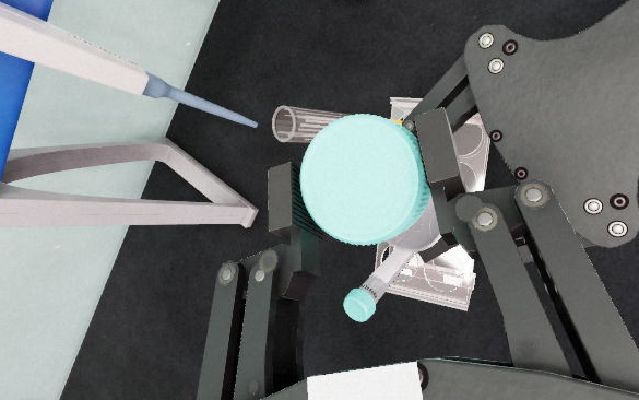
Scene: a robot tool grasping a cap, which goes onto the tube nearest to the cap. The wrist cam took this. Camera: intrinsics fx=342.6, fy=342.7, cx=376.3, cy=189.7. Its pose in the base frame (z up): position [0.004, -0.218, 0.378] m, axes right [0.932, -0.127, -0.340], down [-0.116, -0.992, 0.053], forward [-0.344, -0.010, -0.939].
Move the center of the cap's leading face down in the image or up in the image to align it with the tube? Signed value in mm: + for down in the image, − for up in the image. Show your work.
Leading end at [372, 179], tube at [409, 215]
Gap along the axis ≈ 31.4 mm
Pushed straight on, it lands at [402, 177]
Its miss has a component of 38.0 px up in the image
Scale that way ≈ 2.69 px/mm
Offset = 38.0 / 2.69 = 14.1 mm
=> +14.1
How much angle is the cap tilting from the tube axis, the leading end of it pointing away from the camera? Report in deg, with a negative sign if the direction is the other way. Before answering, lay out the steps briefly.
If it were straight, the cap would be seen about 21° from end-on
It's seen about 16° from end-on
Its back end leans 21 - 16 = 5° closer to the camera, so its leading end points farther from the camera
=> +5
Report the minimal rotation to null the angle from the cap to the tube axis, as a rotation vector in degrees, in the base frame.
[0, -4, 0]
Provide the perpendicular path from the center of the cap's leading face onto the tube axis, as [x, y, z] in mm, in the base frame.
[0.8, -14.2, 0.0]
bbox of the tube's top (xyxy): [374, 177, 446, 252]
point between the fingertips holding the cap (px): [357, 142]
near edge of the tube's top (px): [446, 205]
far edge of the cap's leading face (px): [320, 194]
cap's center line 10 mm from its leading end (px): [361, 179]
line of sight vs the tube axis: 16°
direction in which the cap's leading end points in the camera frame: [0.27, -0.04, 0.96]
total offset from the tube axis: 14.2 mm
